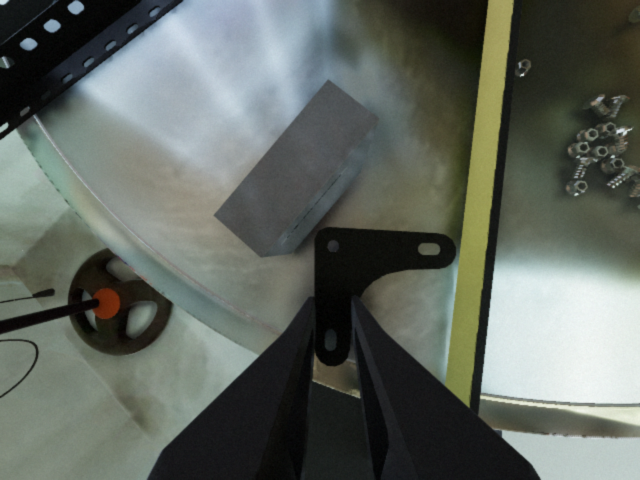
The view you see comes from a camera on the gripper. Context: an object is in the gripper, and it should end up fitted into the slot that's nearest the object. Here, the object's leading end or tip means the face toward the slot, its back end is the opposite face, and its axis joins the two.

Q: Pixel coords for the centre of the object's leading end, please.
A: (318, 230)

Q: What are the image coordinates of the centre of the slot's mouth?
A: (313, 206)

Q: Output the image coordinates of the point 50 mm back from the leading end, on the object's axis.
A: (383, 299)

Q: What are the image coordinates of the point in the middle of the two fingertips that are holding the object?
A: (333, 304)

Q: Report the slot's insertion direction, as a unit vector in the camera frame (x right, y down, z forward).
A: [-0.76, -0.65, 0.08]

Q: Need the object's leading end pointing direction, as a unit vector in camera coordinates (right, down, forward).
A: [-0.68, -0.73, 0.05]

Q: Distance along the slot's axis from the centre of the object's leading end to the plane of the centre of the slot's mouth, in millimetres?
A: 11 mm

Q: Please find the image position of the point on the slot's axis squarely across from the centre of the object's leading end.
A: (329, 218)

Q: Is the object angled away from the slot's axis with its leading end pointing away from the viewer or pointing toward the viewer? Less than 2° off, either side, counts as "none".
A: none

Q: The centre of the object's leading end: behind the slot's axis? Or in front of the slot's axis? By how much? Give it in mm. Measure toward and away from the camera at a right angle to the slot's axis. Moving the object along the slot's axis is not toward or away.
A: Hard to tell from this view: probably between 10 mm in front and 1 mm behind. A closer look or another angle would help.
